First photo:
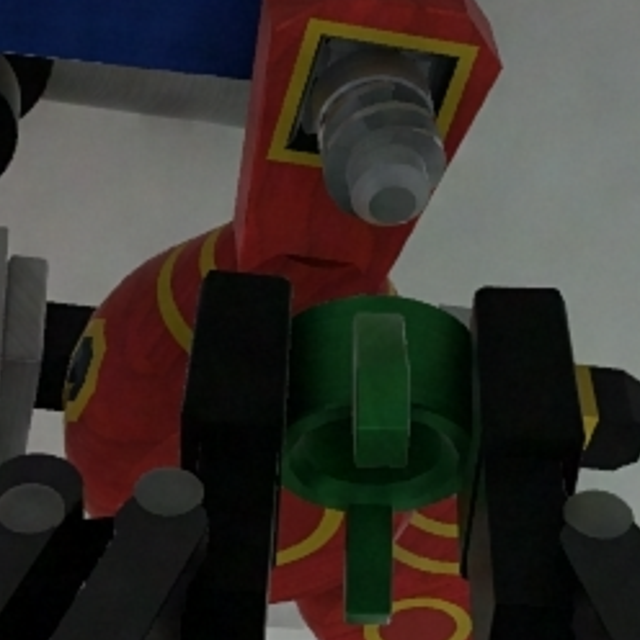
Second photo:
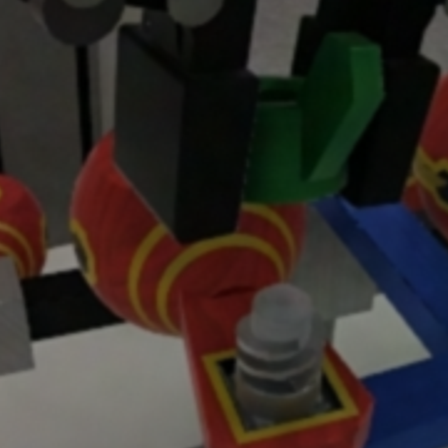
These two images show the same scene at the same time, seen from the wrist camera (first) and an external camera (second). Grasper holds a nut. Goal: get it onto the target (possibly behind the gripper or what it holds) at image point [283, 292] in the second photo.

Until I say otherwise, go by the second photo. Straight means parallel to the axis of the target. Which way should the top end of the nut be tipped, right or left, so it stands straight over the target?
It should be tipped right.

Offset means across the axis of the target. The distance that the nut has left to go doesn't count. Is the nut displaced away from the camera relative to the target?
Yes

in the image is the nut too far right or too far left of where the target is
too far left

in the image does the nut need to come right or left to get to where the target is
right

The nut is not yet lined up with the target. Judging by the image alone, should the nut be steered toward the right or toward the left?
Toward the right

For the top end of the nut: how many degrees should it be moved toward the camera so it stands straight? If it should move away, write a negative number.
+11°

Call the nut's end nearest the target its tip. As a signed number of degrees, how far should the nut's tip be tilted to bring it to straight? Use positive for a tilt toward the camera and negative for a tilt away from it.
-11°
